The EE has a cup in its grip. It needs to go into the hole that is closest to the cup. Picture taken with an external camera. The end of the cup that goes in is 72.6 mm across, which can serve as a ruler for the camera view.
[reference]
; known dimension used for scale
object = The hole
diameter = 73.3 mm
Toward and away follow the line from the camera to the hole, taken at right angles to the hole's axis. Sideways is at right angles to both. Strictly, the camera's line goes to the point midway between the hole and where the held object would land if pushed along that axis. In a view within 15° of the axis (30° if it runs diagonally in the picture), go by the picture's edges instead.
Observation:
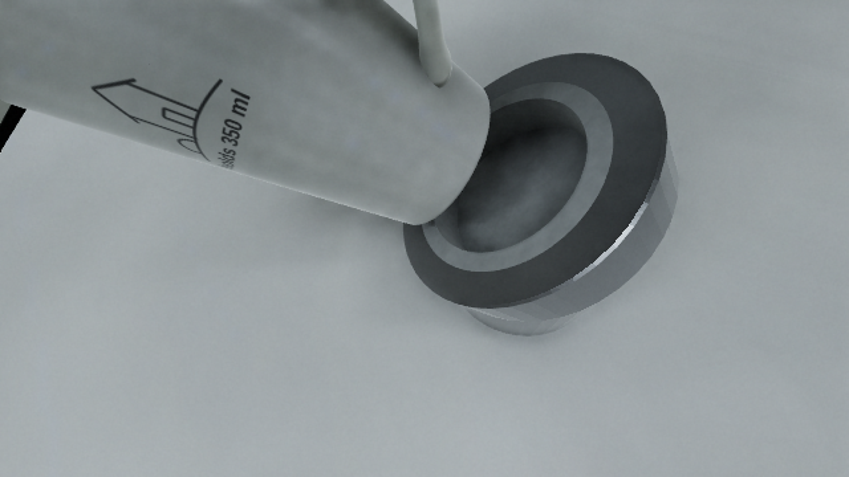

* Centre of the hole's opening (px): (495, 173)
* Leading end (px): (437, 156)
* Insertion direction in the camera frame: [0.67, 0.35, 0.65]
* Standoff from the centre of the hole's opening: 12.1 mm
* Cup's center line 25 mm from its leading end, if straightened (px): (399, 125)
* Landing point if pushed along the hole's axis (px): (452, 169)
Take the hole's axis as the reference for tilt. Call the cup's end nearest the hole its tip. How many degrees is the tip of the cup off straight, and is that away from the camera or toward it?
7°, toward the camera
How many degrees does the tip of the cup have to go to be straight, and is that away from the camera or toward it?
7°, away from the camera
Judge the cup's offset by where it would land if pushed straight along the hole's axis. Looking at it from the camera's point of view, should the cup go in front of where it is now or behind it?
front
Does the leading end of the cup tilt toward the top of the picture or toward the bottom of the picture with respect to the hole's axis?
Up
